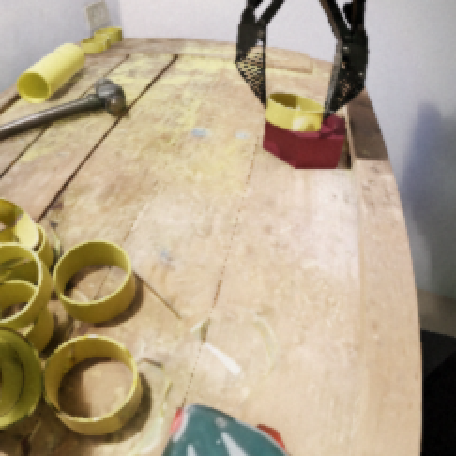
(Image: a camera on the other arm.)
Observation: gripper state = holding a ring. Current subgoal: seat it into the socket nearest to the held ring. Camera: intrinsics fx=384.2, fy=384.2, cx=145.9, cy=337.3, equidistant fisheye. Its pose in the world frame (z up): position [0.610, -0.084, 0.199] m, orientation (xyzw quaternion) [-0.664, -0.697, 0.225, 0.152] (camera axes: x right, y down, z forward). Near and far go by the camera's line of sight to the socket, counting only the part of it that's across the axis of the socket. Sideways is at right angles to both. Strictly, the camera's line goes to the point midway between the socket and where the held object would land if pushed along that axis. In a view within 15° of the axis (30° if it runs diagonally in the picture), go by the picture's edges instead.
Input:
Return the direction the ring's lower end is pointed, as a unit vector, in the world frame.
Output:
[0.07, -0.03, -1.00]
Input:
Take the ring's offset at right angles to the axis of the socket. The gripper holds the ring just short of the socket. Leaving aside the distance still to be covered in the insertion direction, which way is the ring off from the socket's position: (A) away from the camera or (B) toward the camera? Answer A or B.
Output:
B
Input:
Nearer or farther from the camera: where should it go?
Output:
farther
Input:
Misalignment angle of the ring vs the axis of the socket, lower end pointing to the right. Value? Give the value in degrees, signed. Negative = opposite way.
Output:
-0.4
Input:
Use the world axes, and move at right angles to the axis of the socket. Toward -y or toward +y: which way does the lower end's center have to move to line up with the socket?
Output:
+y
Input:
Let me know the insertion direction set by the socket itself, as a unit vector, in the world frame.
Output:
[0.00, 0.00, -1.00]
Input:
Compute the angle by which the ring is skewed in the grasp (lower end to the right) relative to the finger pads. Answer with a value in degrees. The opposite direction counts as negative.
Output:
0.0
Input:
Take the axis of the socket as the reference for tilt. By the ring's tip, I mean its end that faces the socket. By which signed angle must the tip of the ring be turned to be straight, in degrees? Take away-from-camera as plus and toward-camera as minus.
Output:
+4.4°
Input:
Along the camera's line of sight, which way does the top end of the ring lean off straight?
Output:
Away from the camera
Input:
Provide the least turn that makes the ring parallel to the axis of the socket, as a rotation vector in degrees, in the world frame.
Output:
[2, 4, 0]
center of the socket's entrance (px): (307, 118)
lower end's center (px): (292, 121)
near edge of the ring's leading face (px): (290, 131)
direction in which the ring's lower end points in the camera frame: [0.05, 0.57, 0.82]
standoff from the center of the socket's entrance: 5 mm
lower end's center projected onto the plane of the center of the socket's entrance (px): (292, 125)
